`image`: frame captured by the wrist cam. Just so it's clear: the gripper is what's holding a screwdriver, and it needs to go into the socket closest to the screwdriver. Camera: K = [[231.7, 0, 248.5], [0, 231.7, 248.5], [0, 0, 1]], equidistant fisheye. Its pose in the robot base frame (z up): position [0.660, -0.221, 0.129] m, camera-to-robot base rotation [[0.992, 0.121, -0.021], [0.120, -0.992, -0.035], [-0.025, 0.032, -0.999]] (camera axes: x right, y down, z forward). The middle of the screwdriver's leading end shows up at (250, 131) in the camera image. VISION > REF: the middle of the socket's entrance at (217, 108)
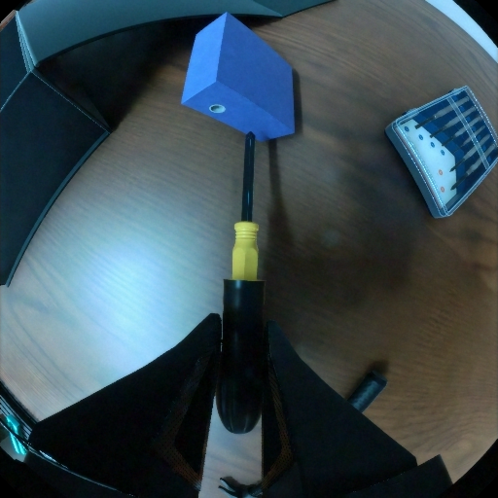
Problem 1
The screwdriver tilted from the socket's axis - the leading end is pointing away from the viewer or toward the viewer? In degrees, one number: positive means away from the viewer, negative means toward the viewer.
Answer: 7.6
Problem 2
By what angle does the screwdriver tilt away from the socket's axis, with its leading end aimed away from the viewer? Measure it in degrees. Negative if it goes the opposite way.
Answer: 7.6
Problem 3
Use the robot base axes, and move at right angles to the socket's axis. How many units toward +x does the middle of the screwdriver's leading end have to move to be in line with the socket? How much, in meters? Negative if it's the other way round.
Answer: -0.0148
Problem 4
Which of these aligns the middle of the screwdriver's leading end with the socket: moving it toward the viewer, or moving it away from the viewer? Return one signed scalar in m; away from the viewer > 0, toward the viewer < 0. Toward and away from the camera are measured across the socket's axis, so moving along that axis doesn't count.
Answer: -0.0125
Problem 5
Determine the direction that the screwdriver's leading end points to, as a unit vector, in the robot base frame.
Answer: [-0.08, 0.99, -0.13]
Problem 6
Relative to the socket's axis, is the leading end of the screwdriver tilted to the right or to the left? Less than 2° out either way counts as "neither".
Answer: neither
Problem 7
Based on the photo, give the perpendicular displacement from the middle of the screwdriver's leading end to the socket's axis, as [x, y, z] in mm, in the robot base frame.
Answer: [-14.8, -1.2, 14.3]
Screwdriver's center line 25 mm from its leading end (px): (248, 176)
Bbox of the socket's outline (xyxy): [210, 105, 223, 112]
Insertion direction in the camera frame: [0.04, -1.00, -0.03]
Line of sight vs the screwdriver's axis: 55.2°
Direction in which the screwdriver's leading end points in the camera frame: [0.04, -0.99, 0.10]
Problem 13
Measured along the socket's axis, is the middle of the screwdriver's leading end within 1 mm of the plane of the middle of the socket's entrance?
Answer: No
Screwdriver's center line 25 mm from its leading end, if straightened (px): (248, 179)
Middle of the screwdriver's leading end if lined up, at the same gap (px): (216, 117)
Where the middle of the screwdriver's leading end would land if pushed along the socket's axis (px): (250, 123)
